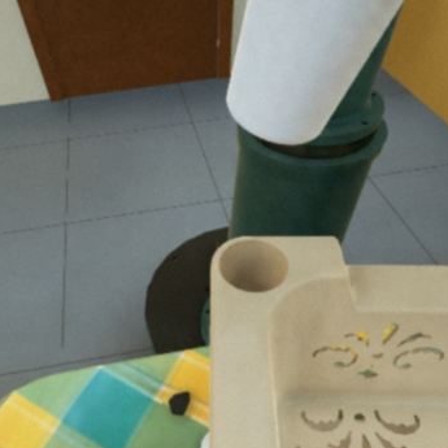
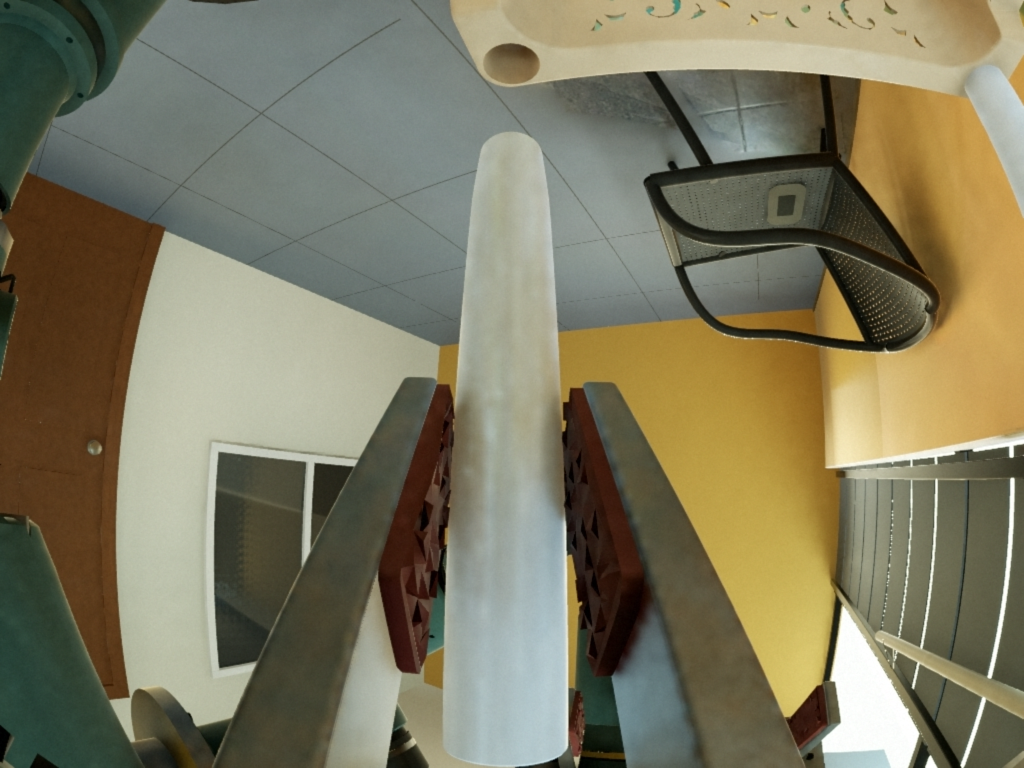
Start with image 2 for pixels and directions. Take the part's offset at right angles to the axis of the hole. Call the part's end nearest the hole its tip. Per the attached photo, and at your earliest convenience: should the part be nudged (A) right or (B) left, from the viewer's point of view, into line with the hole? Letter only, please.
B
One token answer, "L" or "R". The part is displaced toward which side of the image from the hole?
R
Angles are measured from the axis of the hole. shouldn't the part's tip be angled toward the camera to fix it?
yes
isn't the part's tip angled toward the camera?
no
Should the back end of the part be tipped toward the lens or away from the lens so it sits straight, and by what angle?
Away from the lens, 15°
